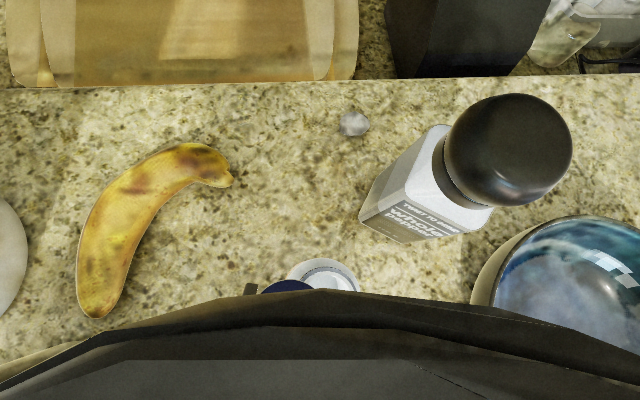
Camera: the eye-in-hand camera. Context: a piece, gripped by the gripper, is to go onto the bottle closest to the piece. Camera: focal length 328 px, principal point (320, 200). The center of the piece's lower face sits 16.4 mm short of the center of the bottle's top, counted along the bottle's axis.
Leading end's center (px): (288, 317)
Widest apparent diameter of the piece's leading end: 80 px
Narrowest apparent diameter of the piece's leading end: 75 px
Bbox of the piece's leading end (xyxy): [250, 278, 326, 358]
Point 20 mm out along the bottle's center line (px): (332, 305)
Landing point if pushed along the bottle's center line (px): (288, 313)

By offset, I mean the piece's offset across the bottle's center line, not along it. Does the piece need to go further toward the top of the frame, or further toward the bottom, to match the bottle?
Further toward the top

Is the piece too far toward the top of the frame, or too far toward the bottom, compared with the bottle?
Too far toward the bottom
